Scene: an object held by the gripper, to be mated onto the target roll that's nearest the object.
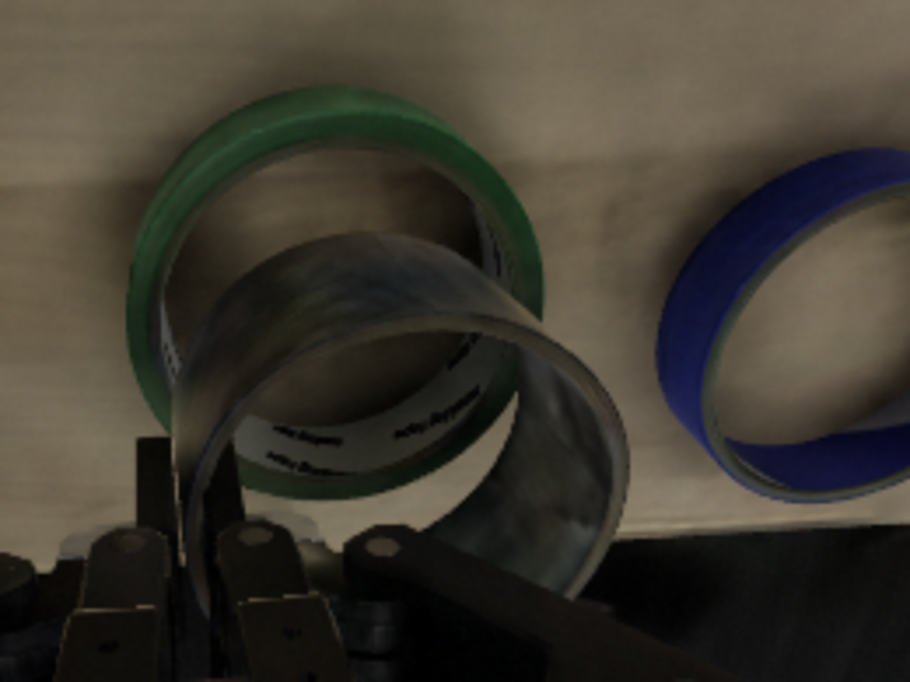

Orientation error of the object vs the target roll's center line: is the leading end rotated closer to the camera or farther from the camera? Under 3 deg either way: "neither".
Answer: neither
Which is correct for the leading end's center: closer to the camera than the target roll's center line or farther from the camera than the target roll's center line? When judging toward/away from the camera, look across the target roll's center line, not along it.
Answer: farther
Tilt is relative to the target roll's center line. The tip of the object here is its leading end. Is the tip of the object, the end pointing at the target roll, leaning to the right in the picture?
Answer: No
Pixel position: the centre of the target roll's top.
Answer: (337, 329)
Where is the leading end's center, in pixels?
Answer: (350, 409)
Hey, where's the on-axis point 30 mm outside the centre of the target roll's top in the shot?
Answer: (359, 392)
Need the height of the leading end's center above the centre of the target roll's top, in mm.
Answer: 6.7
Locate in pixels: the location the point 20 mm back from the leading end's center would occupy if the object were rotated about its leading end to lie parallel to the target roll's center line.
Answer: (365, 455)
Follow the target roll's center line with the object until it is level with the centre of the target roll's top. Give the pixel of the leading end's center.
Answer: (346, 395)
